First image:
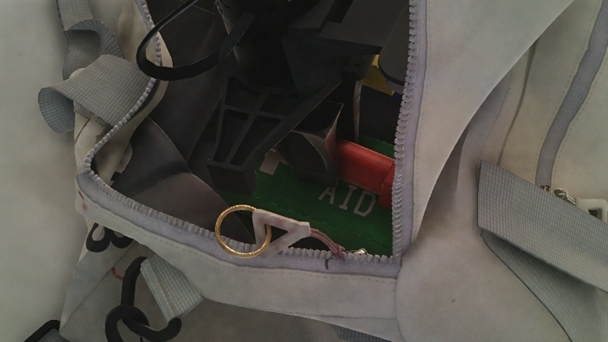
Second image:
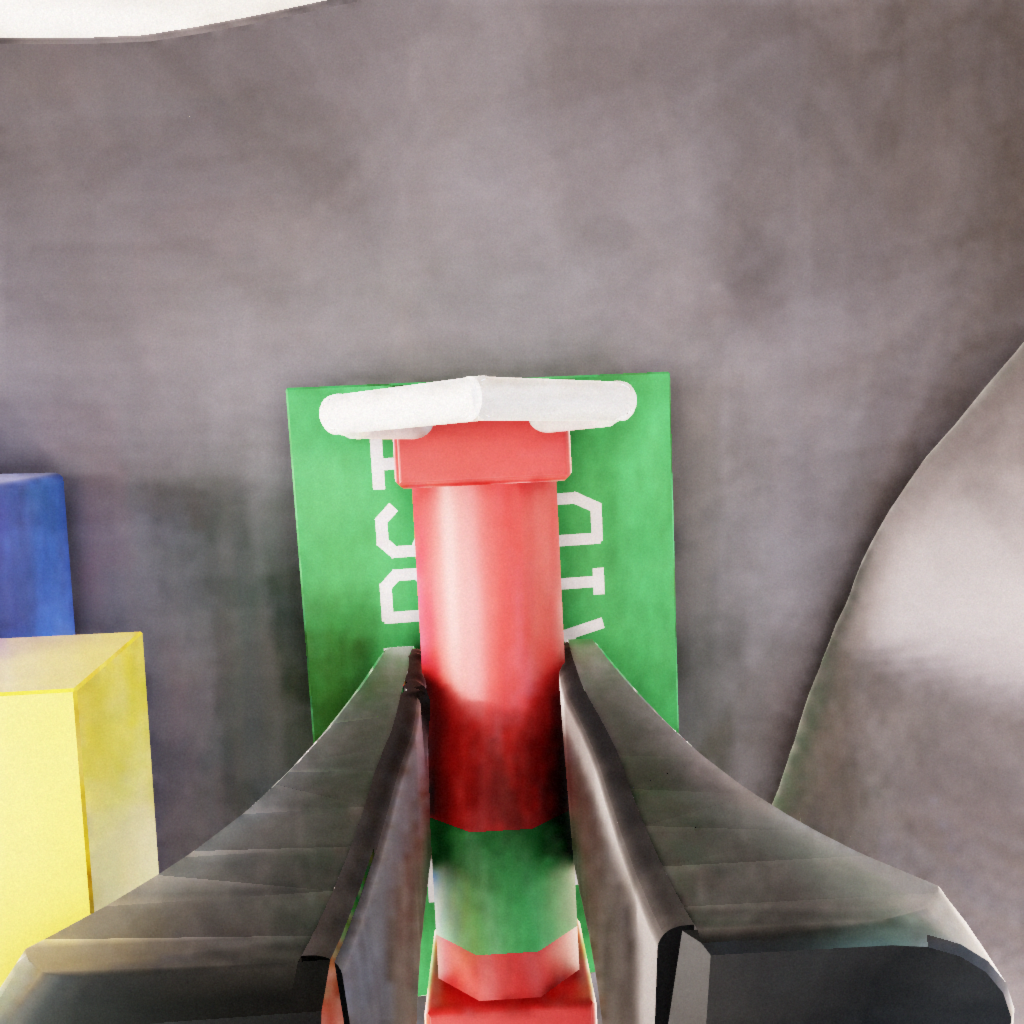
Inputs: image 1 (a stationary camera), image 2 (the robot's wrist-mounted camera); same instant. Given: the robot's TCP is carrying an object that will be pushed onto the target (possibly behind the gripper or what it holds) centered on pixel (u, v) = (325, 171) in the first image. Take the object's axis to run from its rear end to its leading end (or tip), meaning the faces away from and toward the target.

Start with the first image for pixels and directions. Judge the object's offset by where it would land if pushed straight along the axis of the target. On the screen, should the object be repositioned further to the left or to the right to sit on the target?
It should be repositioned further to the left.

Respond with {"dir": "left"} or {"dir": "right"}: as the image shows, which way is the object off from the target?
{"dir": "right"}

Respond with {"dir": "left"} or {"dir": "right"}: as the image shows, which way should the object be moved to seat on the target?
{"dir": "left"}

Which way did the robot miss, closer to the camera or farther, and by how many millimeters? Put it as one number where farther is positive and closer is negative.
+1 mm

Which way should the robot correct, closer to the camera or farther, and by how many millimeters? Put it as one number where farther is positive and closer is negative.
-1 mm

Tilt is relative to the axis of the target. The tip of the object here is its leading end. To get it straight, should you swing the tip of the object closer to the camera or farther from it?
farther

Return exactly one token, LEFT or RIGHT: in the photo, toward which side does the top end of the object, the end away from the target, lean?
RIGHT

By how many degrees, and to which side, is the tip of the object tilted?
6° to the left
